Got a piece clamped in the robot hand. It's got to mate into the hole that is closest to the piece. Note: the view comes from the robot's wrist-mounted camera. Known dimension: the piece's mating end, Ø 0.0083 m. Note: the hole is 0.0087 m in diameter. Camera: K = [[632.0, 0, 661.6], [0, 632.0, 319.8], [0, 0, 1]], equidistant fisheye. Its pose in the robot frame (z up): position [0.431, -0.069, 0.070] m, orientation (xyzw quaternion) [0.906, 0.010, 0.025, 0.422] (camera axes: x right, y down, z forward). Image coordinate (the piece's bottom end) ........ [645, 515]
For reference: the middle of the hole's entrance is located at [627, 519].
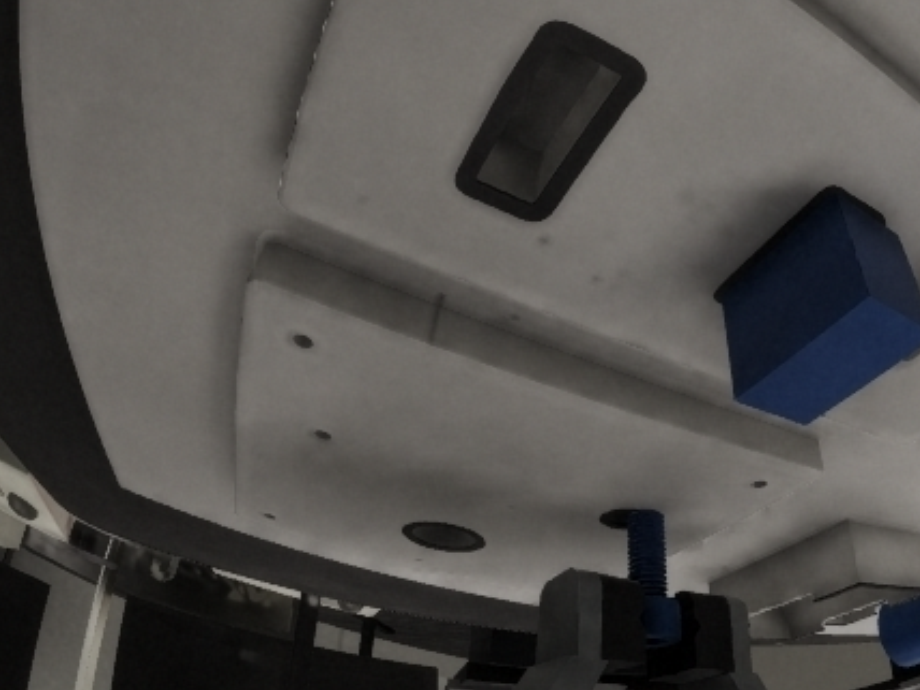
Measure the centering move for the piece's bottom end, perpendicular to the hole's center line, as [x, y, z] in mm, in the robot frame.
[-3.9, -4.3, 0.0]
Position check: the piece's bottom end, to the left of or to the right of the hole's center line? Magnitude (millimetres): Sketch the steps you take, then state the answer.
Leading end at [645, 515], hole at [627, 519]
Gap along the axis ≈ 0.7 mm
Pushed straight in, it lands at [645, 512]
Its miss has a component of 17.9 px to the right
Scale that way ≈ 4.48 px/mm
Offset = 17.9 / 4.48 = 4.0 mm
Answer: 4.0 mm right
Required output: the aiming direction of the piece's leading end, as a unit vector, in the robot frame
[0.00, -0.02, -1.00]
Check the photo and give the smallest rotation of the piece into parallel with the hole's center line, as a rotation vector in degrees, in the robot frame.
[1, 0, 0]
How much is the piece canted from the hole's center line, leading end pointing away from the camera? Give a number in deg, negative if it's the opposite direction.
+1
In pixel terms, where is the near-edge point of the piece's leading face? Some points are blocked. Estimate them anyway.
[645, 507]
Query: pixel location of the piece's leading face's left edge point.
[626, 515]
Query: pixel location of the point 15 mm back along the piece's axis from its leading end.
[647, 579]
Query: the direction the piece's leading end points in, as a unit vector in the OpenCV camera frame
[-0.04, -0.75, 0.66]
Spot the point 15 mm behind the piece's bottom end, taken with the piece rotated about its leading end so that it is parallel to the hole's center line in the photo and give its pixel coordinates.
[647, 579]
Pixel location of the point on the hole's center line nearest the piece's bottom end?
[627, 522]
